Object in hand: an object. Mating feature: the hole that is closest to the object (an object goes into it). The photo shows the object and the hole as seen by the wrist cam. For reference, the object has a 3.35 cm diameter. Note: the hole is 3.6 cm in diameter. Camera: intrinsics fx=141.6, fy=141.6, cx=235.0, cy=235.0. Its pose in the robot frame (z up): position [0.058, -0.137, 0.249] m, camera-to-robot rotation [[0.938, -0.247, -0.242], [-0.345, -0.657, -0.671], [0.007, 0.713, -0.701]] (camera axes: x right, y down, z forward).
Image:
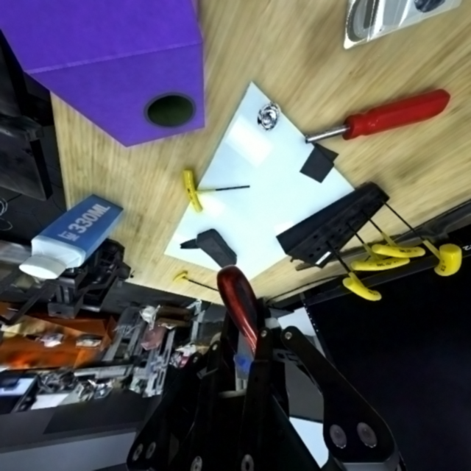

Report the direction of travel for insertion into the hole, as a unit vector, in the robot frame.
[0.00, 0.87, -0.50]
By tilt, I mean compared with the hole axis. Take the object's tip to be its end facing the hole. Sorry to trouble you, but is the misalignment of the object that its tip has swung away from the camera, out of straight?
Yes
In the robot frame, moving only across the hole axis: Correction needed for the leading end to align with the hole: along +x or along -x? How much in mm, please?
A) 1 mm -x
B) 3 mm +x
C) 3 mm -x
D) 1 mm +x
B
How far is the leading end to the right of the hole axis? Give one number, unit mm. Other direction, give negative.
-3
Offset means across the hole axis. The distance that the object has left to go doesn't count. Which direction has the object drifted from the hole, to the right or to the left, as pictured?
It has drifted to the left.
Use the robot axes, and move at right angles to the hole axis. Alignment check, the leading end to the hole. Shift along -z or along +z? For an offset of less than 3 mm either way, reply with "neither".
neither
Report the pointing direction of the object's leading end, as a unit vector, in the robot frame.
[-0.15, 0.79, -0.59]
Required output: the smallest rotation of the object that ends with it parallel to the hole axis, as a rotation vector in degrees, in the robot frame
[7, -4, -7]
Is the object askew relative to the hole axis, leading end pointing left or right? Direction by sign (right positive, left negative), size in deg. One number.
-5
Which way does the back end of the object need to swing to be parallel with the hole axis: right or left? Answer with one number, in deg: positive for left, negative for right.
5
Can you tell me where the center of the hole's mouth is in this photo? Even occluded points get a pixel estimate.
(171, 113)
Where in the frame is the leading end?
(224, 267)
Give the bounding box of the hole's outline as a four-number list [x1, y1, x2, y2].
[147, 95, 193, 126]
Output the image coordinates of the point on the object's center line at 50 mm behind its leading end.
(244, 309)
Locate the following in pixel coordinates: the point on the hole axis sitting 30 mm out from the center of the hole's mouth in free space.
(186, 152)
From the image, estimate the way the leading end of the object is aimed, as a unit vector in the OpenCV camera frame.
[-0.42, -0.91, -0.08]
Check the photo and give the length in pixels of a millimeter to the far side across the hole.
0.9
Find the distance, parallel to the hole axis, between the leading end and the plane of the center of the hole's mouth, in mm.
142 mm
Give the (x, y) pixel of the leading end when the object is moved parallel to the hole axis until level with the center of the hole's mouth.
(168, 113)
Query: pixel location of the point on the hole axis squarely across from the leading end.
(227, 266)
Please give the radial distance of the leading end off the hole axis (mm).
3 mm
